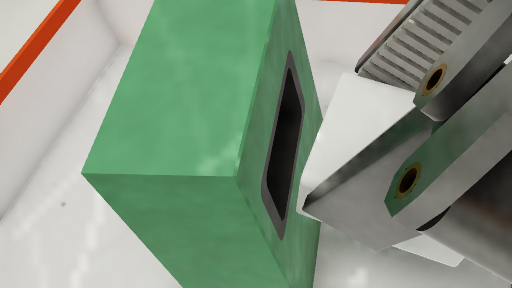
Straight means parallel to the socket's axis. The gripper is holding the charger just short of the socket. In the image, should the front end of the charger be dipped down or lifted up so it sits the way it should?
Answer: down
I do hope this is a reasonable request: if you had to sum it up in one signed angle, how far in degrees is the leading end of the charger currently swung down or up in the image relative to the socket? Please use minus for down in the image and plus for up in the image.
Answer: +17°
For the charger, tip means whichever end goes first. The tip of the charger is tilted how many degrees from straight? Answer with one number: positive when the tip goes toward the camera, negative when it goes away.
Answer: +6°
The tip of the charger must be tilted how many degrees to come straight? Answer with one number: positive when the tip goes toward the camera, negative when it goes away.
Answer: -6°
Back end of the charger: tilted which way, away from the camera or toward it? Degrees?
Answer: Away from the camera, 6°
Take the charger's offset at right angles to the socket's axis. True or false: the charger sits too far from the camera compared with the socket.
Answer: True
